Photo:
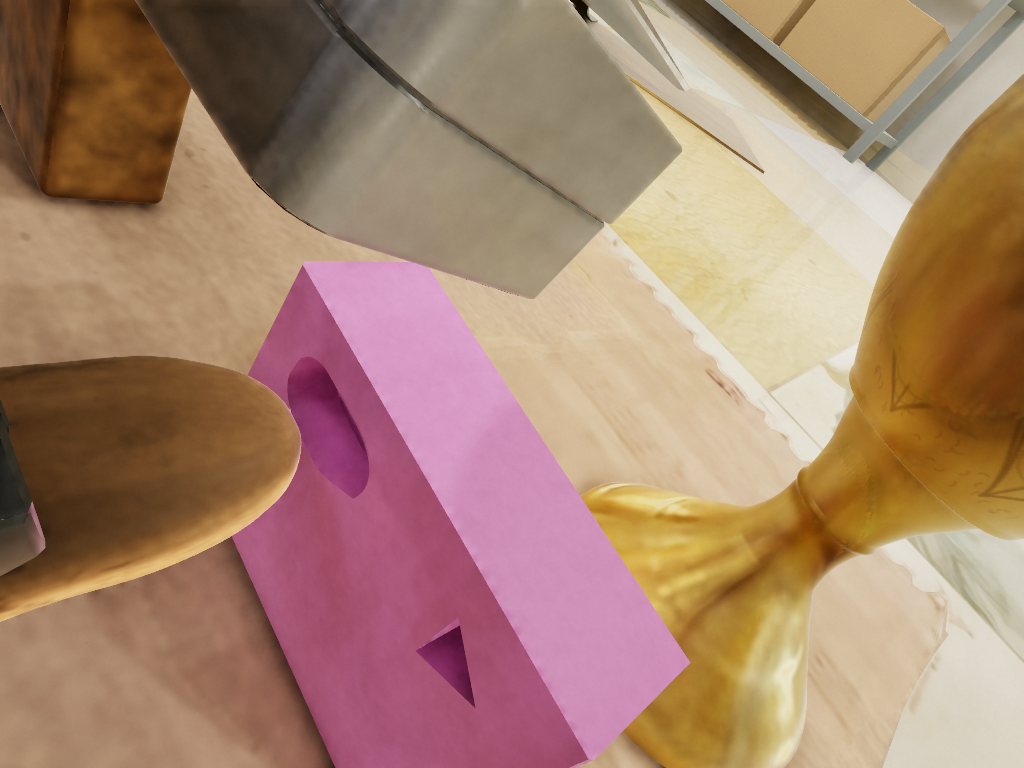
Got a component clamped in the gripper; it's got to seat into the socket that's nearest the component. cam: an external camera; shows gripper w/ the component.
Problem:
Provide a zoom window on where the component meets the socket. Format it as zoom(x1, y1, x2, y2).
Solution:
zoom(0, 150, 480, 630)
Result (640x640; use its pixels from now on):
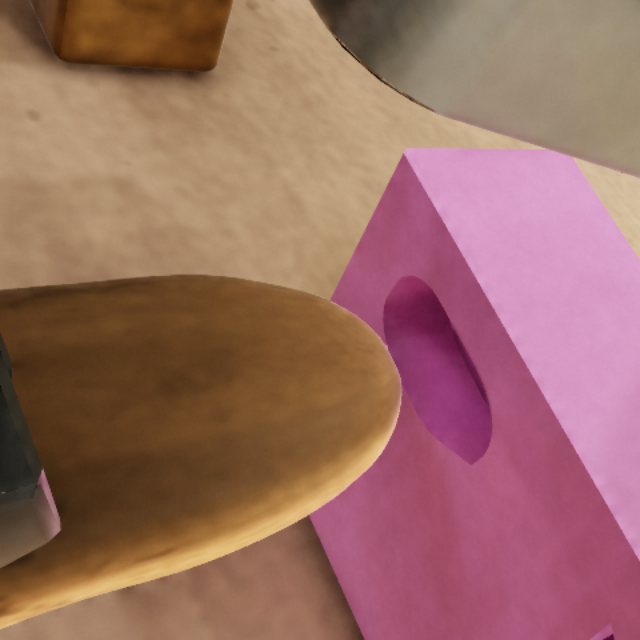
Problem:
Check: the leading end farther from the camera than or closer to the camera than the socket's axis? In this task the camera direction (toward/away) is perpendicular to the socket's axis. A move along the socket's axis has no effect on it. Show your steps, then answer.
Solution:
Leading end at [389, 369], socket at [434, 371]
Gap along the axis ≈ 9.1 mm
Pushed straight in, it lands at [442, 359]
Its miss has a component of 10.8 px closer to the camera
Scale that way ≈ 3.52 px/mm
Offset = 10.8 / 3.52 = 3.1 mm
Answer: Closer
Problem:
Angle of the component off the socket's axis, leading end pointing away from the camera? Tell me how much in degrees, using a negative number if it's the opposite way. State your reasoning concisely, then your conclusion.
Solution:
Leading end at [389, 369]
30 mm back along its center line: [166, 417]
If it were straight, that would be at [166, 415]
The difference has a component of 0.5 px farther from the camera
At about 2.77 px/mm, that's 0.5 / 2.77 = 0.2 mm
Its tail end leans asin(0.2 / 30) = 0° that way
Answer: 0
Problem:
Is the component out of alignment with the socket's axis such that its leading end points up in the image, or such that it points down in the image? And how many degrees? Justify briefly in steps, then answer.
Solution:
Leading end at [389, 369]
30 mm back along its center line: [166, 417]
If it were straight, that would be at [166, 415]
The difference has a component of 2.5 px down in the image
At about 8.21 px/mm, that's 2.5 / 8.21 = 0.3 mm
Its tail end leans asin(0.3 / 30) = 1° that way, so its leading end points up in the image
Answer: Up, 1°
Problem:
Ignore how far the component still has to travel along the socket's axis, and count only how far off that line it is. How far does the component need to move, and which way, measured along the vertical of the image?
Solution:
1.6 mm toward the bottom
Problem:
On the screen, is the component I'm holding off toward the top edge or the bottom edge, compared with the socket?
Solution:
top
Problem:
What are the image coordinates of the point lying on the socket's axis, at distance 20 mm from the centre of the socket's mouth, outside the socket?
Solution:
[310, 397]
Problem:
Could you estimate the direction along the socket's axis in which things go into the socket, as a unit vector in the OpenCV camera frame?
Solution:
[0.65, -0.13, 0.74]
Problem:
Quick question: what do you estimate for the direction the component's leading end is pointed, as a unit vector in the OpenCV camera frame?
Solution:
[0.66, -0.14, 0.74]
